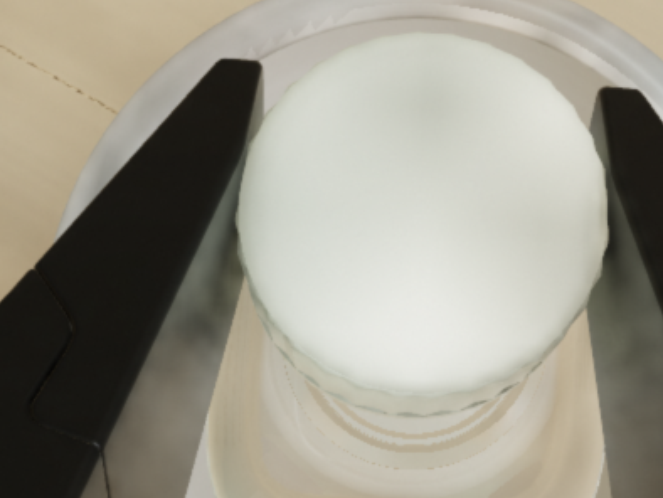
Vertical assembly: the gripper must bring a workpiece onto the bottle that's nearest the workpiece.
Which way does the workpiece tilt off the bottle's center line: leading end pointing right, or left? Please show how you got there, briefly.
Leading end at (417, 248)
10 mm back along its center line: (421, 227)
If it were straight, that would be at (418, 240)
The difference has a component of 3.1 px right
At about 11.12 px/mm, that's 3.1 / 11.12 = 0.3 mm
Its top leans asin(0.3 / 10) = 2° that way, so its leading end points left
So: left
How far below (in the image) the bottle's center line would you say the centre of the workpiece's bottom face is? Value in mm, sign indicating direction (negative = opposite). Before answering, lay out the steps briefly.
Leading end at (417, 248), bottle at (417, 328)
Gap along the axis ≈ 11.6 mm
Pushed straight on, it lands at (416, 256)
Its miss has a component of 72.5 px up in the image
Scale that way ≈ 9.84 px/mm
Offset = 72.5 / 9.84 = 7.4 mm
So: -7.4
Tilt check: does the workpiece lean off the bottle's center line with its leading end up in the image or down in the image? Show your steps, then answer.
Leading end at (417, 248)
10 mm back along its center line: (421, 227)
If it were straight, that would be at (418, 240)
The difference has a component of 13.2 px up in the image
At about 11.09 px/mm, that's 13.2 / 11.09 = 1.2 mm
Its top leans asin(1.2 / 10) = 7° that way, so its leading end points down in the image
So: down
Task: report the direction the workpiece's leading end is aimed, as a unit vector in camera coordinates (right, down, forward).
[-0.13, 0.28, 0.95]
